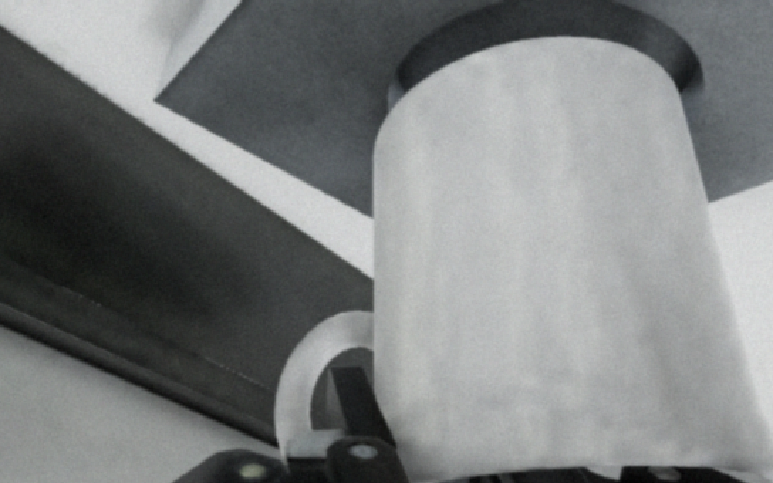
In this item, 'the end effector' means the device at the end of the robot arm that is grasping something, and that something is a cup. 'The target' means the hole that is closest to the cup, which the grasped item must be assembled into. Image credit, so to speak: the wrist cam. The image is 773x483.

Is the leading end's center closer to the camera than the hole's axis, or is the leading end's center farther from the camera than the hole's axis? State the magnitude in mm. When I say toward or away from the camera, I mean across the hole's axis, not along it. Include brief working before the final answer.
Leading end at x=516, y=127, hole at x=535, y=111
Gap along the axis ≈ 8.2 mm
Pushed straight in, it lands at x=519, y=97
Its miss has a component of 13.7 px closer to the camera
Scale that way ≈ 2.92 px/mm
Offset = 13.7 / 2.92 = 4.7 mm
Answer: 4.7 mm closer
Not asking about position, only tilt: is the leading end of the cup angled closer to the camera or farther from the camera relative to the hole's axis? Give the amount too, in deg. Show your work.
If it were straight, the cup would be seen about 52° from end-on
It's seen about 56° from end-on
Its rear end leans 56 - 52 = 4° farther from the camera, so its leading end points closer to the camera
Answer: 4° closer
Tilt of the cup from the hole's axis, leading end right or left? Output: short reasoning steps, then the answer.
Leading end at x=516, y=127
50 mm back along its center line: x=542, y=338
If it were straight, that would be at x=495, y=333
The difference has a component of 47.9 px right
At about 5.29 px/mm, that's 47.9 / 5.29 = 9.1 mm
Its rear end leans asin(9.1 / 50) = 10° that way, so its leading end points left
Answer: left
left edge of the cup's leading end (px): x=380, y=145
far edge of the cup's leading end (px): x=509, y=195
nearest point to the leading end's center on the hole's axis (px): x=532, y=140
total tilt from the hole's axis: 11°
